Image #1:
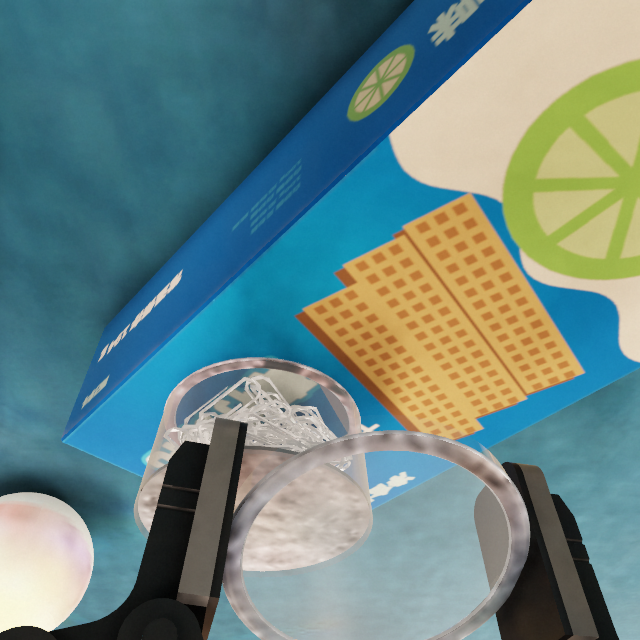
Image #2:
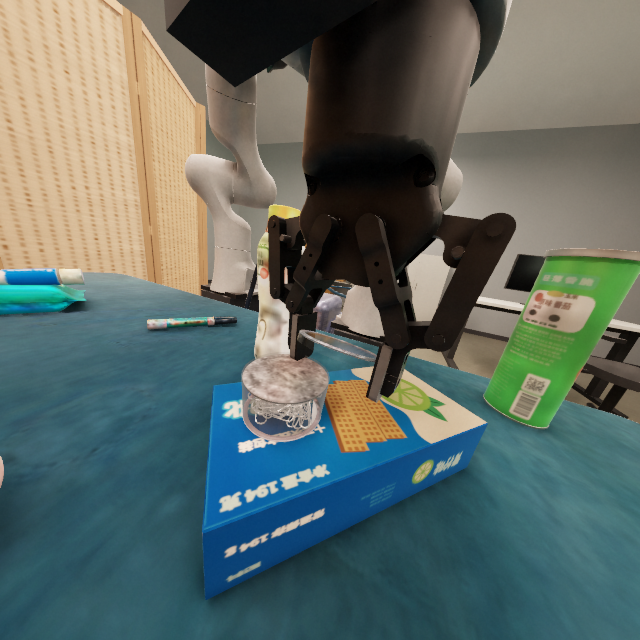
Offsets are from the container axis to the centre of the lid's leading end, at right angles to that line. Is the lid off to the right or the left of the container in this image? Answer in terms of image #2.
The right
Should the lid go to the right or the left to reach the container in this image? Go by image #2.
The left
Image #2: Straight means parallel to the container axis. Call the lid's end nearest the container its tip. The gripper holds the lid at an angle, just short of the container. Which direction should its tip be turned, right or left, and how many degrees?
Right, 10 degrees
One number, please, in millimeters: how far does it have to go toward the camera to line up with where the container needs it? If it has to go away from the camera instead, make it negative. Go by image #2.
+10.1 mm
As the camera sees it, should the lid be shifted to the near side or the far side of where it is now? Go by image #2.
the near side
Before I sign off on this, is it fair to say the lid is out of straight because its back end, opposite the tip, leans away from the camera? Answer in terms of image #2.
Yes
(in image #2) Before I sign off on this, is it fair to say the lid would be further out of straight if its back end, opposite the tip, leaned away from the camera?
Yes
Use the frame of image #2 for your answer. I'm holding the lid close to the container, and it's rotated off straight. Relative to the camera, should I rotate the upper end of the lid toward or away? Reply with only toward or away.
toward
